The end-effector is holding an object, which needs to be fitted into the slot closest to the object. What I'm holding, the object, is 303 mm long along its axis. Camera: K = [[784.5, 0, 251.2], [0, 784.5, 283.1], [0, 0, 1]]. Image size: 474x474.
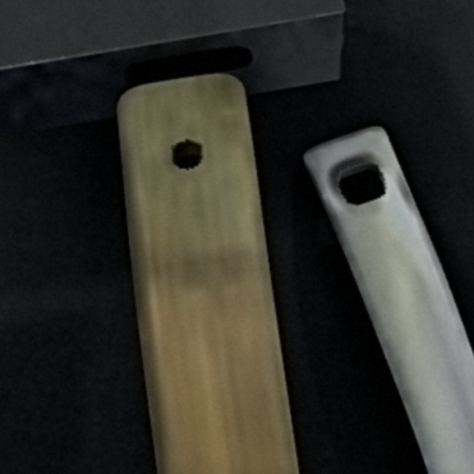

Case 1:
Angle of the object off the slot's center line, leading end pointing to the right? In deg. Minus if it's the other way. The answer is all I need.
+1
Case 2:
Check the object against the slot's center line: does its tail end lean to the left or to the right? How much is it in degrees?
1 degree left
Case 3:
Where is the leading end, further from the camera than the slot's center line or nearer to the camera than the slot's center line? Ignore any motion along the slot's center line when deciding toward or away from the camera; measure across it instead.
nearer
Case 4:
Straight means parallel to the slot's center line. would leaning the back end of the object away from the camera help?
no
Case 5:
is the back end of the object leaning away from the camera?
yes
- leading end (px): (179, 86)
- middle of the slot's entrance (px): (187, 65)
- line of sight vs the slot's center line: 50 degrees
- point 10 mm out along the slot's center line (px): (193, 103)
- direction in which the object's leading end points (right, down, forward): [-0.15, -0.92, 0.35]
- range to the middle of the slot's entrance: 17.3 cm
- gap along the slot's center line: 7 mm
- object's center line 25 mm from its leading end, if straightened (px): (195, 189)
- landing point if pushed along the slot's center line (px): (175, 59)
